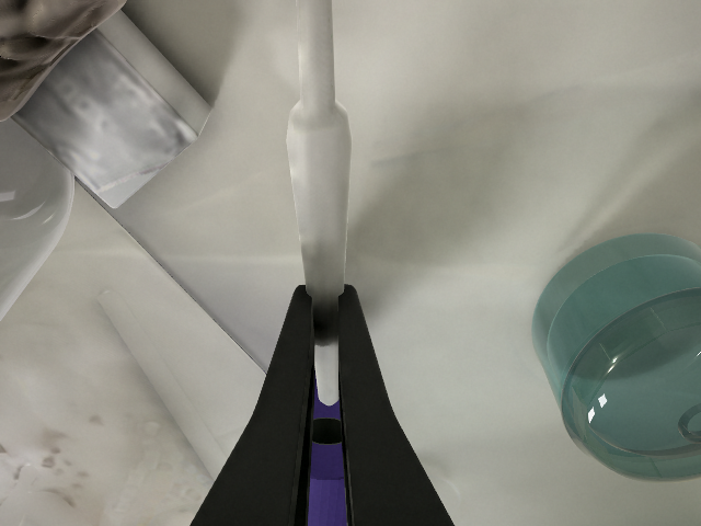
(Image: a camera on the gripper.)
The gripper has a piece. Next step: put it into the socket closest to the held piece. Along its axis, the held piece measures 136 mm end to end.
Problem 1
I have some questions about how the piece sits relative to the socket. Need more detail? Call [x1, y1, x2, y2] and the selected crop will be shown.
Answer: [250, 326, 450, 526]
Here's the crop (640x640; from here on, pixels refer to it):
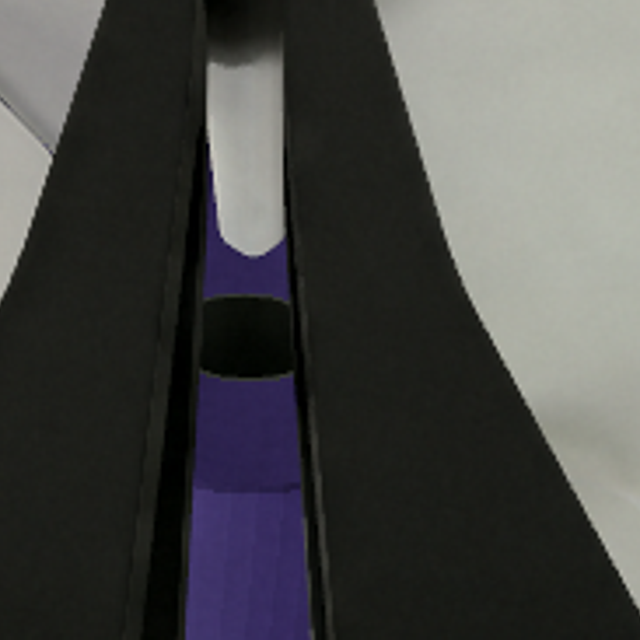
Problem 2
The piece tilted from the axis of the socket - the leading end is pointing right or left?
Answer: right
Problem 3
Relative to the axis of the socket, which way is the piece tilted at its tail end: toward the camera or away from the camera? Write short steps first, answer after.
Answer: If it were straight, the piece would be seen about 46° from end-on
It's seen about 26° from end-on
Its tail end leans 46 - 26 = 20° toward the camera, so its leading end points away from the camera
Answer: toward
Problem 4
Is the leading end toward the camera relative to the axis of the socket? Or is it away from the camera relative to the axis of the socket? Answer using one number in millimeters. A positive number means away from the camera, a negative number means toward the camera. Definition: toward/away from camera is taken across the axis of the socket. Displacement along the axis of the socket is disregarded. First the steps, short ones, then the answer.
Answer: Leading end at (254, 242), socket at (246, 336)
Gap along the axis ≈ 12.6 mm
Pushed straight in, it lands at (245, 351)
Its miss has a component of 15.2 px toward the camera
Scale that way ≈ 8.66 px/mm
Offset = 15.2 / 8.66 = 1.8 mm
Answer: -1.8
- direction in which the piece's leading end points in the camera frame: [-0.01, 0.62, 0.79]
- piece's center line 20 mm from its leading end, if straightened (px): (269, 52)
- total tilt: 21°
